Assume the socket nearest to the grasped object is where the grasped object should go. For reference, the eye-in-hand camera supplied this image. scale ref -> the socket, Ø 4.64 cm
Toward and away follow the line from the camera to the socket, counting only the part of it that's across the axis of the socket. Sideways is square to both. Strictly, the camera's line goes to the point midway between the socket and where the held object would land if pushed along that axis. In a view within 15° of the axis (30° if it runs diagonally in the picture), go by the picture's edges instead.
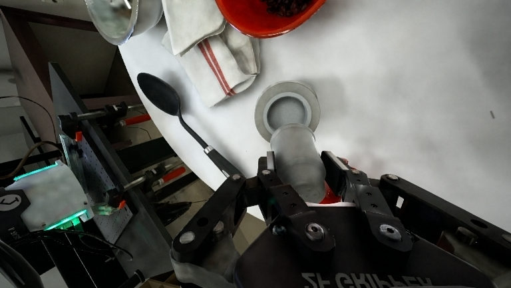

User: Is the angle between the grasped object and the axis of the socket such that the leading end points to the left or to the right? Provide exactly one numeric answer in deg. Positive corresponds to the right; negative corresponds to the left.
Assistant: 6
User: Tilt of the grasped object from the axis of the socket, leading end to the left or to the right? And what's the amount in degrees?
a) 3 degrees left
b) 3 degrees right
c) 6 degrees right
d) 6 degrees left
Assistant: c
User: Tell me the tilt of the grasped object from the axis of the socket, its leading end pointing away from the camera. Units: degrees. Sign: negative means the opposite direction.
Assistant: -10
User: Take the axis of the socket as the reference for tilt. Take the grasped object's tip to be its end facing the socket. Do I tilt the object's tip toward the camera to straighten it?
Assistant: No.
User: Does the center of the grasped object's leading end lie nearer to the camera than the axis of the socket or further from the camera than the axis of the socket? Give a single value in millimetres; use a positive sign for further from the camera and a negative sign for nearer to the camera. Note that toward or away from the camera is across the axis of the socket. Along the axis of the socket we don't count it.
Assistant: 18.2
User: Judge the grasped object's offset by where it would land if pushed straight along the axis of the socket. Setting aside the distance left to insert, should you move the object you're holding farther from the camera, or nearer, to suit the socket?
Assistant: Nearer
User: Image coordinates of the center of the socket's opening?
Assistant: [287, 116]
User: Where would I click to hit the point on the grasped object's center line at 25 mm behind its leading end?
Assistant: [295, 156]
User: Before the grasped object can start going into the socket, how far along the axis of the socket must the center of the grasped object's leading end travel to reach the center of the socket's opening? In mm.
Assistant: Hard to tell from this far: about 23 to 45 mm. A closer look would settle it.
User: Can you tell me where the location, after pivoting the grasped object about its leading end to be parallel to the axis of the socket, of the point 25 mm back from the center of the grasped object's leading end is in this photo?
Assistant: [296, 152]
